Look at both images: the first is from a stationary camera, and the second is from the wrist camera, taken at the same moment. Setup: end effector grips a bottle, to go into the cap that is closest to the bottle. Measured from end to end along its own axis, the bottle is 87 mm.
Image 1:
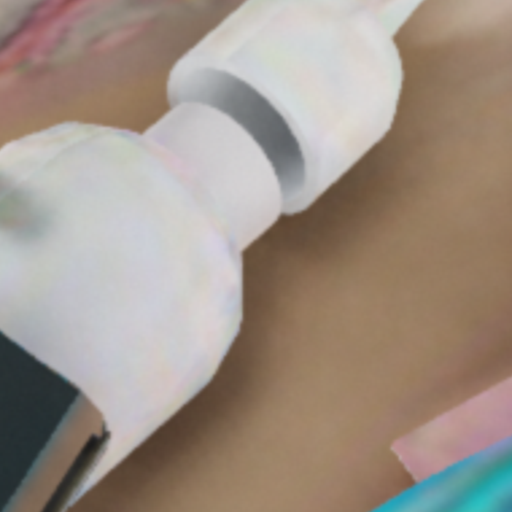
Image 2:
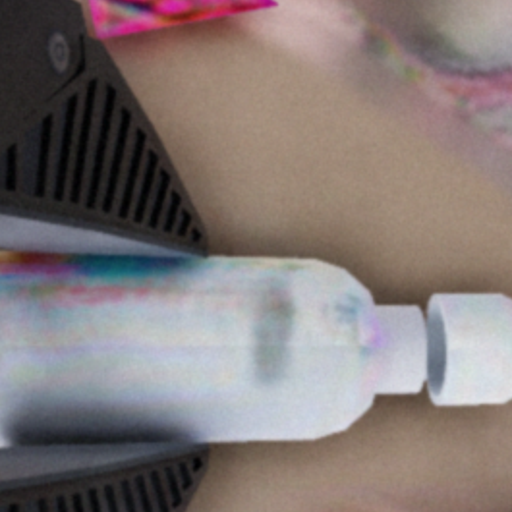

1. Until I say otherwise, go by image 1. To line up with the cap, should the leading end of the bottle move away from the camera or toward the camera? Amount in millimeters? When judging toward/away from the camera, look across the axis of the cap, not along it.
1.3 mm toward
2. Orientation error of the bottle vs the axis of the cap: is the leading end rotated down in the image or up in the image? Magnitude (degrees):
2 degrees down
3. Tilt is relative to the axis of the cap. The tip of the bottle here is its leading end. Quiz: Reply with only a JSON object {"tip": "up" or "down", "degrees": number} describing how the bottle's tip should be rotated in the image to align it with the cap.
{"tip": "up", "degrees": 2}
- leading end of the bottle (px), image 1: [223, 166]
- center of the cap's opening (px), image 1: [241, 136]
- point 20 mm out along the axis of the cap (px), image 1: [108, 256]
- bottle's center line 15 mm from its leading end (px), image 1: [121, 251]
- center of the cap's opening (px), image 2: [435, 349]
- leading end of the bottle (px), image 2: [416, 349]
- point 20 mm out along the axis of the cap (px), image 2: [321, 350]
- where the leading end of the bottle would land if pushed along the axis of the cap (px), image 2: [433, 349]
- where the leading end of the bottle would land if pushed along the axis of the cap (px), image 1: [243, 148]
